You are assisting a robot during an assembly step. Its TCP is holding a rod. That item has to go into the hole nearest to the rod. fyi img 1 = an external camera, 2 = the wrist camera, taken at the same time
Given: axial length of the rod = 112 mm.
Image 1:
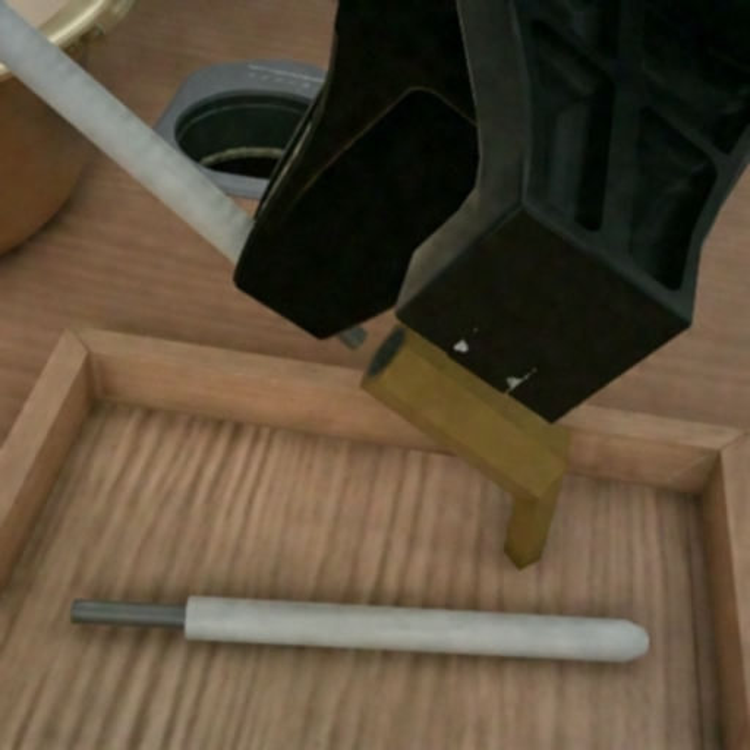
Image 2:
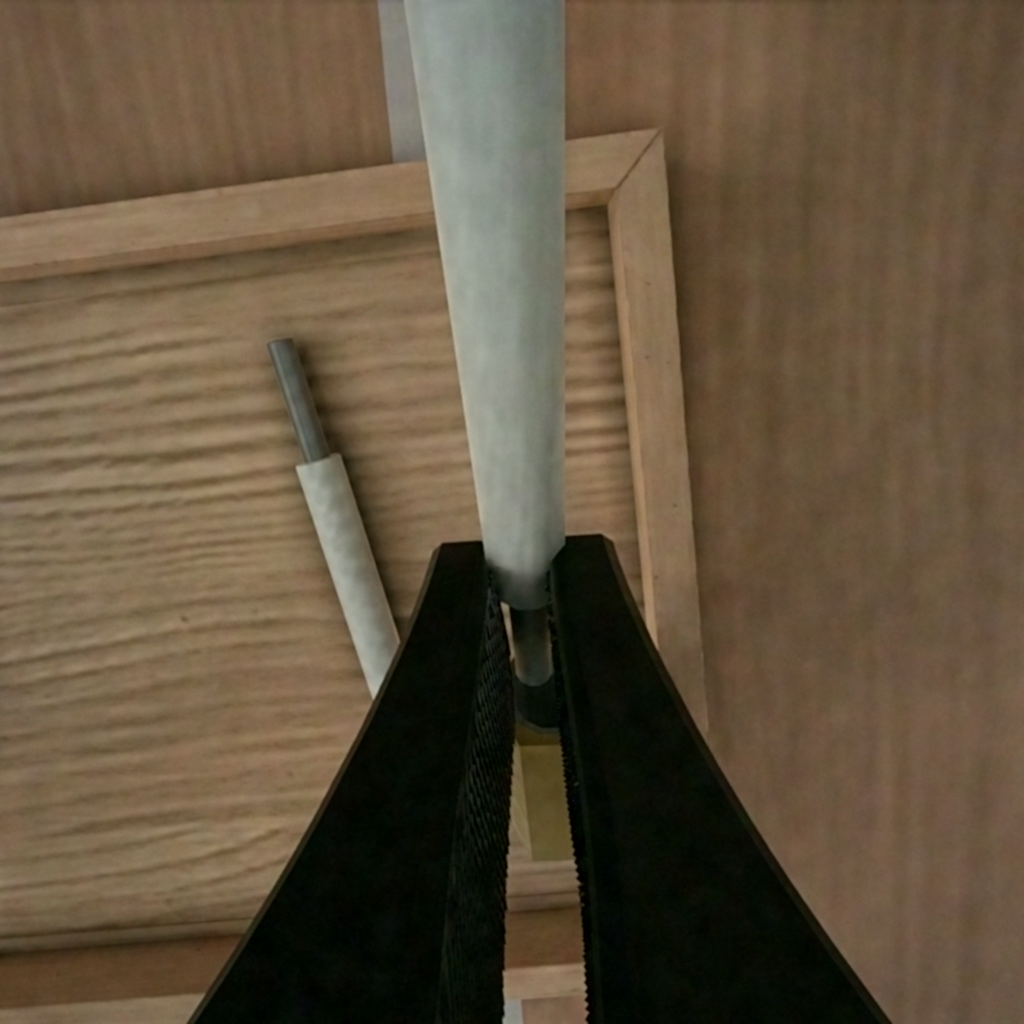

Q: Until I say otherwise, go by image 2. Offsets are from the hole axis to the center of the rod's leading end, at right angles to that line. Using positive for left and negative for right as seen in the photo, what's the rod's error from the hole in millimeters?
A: +2 mm

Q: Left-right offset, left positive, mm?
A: 2 mm

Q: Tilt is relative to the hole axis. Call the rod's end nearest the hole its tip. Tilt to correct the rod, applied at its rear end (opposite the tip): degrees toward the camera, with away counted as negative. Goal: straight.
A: -6.0°
